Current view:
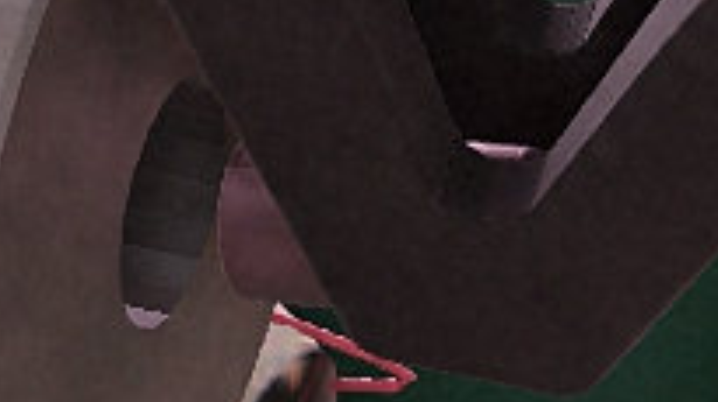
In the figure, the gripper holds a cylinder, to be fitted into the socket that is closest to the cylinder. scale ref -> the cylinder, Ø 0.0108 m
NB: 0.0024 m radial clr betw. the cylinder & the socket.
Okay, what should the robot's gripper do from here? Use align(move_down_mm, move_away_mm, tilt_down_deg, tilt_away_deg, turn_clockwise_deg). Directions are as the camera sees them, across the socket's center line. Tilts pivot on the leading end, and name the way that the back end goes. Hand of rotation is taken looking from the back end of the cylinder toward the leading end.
align(0.4, -4.0, 7, 4, 0)
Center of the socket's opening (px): (175, 200)
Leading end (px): (249, 211)
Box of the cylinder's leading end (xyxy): [213, 122, 282, 299]
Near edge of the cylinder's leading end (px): (215, 203)
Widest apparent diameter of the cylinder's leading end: 177 px
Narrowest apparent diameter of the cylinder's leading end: 67 px
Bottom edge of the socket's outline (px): (144, 329)
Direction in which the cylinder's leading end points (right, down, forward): [-0.98, -0.09, 0.17]
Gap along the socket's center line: 3 mm
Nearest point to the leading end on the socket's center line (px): (227, 212)
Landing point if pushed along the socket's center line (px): (198, 199)
